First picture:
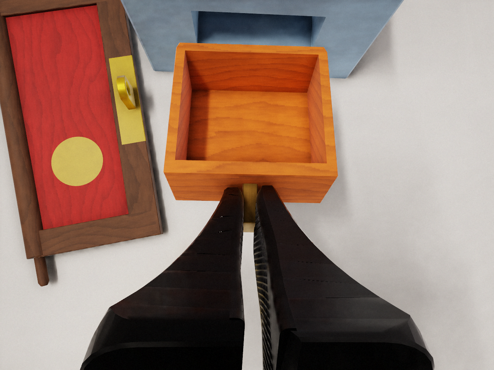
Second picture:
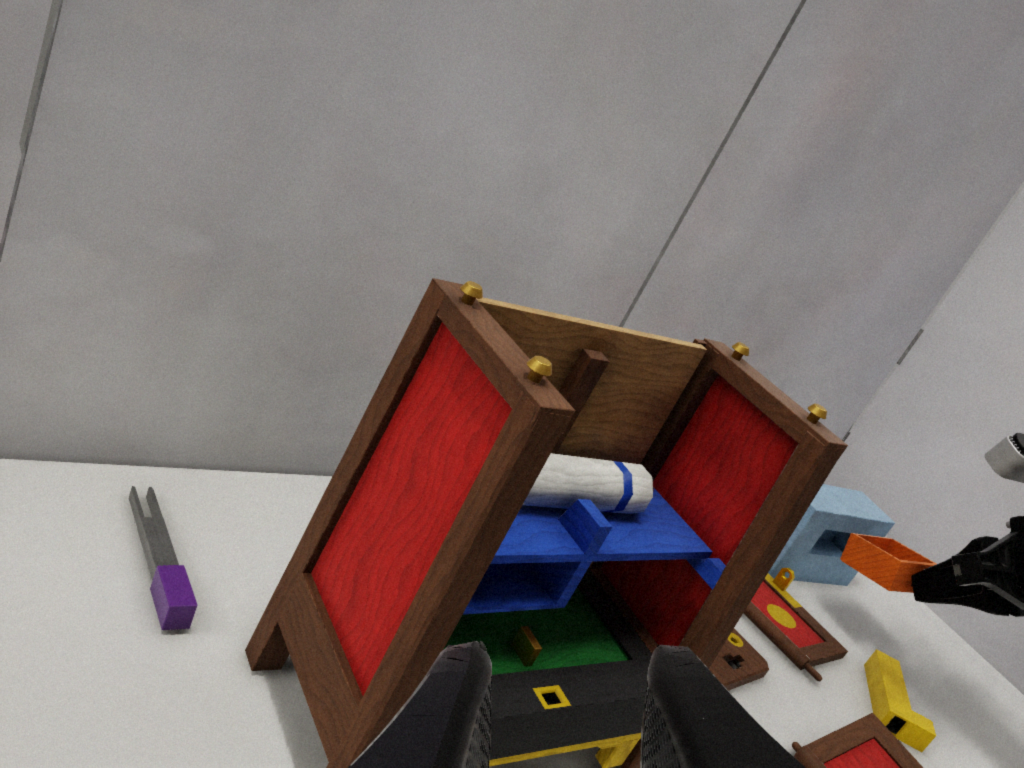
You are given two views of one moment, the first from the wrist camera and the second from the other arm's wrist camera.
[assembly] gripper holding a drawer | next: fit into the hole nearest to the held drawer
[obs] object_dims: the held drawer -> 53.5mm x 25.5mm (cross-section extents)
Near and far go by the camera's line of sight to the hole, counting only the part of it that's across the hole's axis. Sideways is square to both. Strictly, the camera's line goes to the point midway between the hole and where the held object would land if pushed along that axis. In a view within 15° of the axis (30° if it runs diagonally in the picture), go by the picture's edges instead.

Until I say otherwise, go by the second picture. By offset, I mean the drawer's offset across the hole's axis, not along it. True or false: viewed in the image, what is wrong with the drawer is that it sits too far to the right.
True
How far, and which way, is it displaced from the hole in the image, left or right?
15 mm right
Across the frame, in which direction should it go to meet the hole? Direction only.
left
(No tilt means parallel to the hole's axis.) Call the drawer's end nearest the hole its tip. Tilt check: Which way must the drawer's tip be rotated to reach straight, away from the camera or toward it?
The tip must be rotated 5.5° toward the camera.
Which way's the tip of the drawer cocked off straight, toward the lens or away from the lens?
Away
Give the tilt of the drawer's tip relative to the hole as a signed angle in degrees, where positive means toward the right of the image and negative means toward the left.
-13.0°
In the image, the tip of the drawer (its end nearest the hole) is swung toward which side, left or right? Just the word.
left
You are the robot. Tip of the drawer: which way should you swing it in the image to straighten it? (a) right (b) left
a
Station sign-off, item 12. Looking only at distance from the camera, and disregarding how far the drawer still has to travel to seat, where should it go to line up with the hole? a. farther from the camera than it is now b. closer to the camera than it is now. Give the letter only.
a
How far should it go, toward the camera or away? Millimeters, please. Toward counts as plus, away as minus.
-9 mm
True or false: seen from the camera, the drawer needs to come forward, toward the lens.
False
